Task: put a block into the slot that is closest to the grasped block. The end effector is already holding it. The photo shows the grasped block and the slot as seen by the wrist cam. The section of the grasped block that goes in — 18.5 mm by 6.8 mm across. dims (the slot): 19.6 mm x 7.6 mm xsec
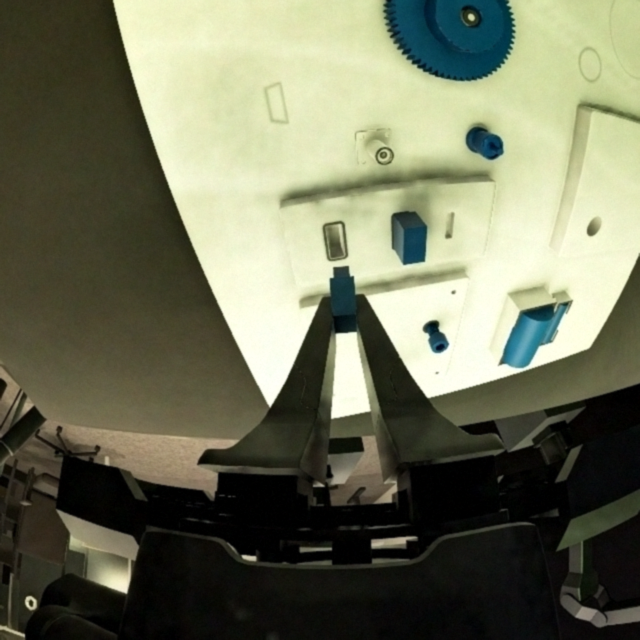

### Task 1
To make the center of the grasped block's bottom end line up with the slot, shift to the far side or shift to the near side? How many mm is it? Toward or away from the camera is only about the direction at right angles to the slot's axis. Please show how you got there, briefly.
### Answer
Leading end at (342, 283), slot at (335, 241)
Gap along the axis ≈ 31.7 mm
Pushed straight in, it lands at (331, 246)
Its miss has a component of 3.2 px to the far side
Scale that way ≈ 1.63 px/mm
Offset = 3.2 / 1.63 = 2.0 mm
Answer: Near side, 2.0 mm
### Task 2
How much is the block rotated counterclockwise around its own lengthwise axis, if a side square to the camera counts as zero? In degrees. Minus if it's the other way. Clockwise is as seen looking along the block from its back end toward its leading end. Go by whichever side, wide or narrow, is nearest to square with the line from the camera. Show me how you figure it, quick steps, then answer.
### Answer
Across its leading end, its midline runs from (335, 284) to (350, 282)
Square to the camera, that would run from (335, 283) to (350, 282)
So it's rolled about 2° counterclockwise
Answer: +2
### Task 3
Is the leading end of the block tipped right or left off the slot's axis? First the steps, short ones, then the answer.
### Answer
Leading end at (342, 283)
20 mm back along its center line: (345, 314)
If it were straight, that would be at (351, 314)
The difference has a component of 6.6 px left
At about 2.53 px/mm, that's 6.6 / 2.53 = 2.6 mm
Its back end leans asin(2.6 / 20) = 7° that way, so its leading end points right
Answer: Right
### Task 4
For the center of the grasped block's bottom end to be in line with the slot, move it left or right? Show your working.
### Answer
Leading end at (342, 283), slot at (335, 241)
Gap along the axis ≈ 31.7 mm
Pushed straight in, it lands at (331, 246)
Its miss has a component of 5.1 px left
Scale that way ≈ 1.94 px/mm
Offset = 5.1 / 1.94 = 2.6 mm
Answer: Right
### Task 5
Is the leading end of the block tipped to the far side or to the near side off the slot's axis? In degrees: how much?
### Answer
Far side, 2°
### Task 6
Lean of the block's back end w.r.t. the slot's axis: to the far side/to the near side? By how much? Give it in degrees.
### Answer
Near side, 2°
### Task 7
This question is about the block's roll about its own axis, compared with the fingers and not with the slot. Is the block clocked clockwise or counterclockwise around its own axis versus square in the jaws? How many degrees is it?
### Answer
Counterclockwise, 1°
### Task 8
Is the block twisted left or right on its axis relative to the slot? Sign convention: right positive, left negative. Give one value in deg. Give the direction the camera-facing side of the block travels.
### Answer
0
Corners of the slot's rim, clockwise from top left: (326, 226), (341, 224), (344, 256), (330, 258)
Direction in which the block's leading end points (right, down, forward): [0.01, -0.69, 0.72]
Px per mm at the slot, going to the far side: 1.6
